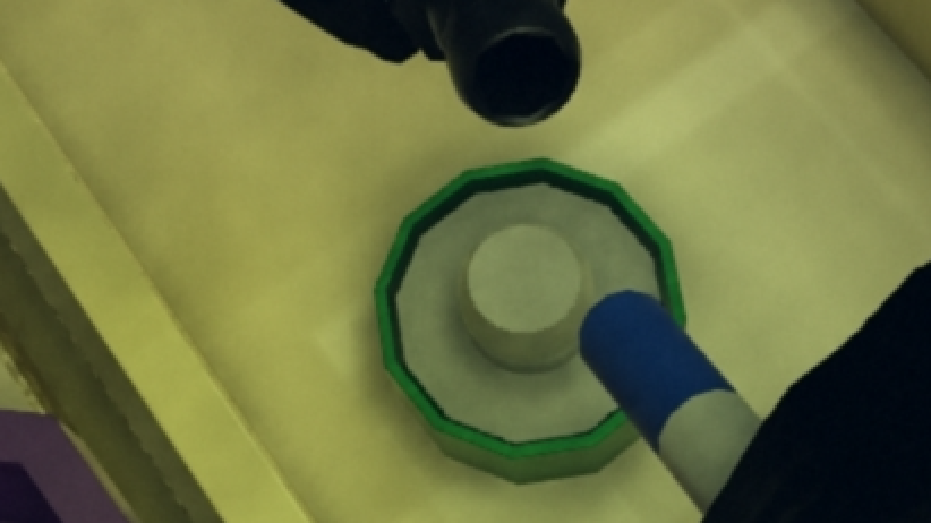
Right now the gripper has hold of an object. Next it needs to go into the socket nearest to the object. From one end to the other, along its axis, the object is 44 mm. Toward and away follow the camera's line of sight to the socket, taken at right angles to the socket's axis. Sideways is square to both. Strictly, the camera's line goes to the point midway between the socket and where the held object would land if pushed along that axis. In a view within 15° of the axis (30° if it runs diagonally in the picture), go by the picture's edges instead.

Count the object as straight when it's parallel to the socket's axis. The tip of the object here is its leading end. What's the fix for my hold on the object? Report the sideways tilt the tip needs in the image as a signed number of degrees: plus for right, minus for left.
11°
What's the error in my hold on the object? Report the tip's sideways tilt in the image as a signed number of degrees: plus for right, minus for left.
-11°
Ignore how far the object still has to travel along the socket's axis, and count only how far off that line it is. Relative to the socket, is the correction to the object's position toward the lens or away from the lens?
Toward the lens
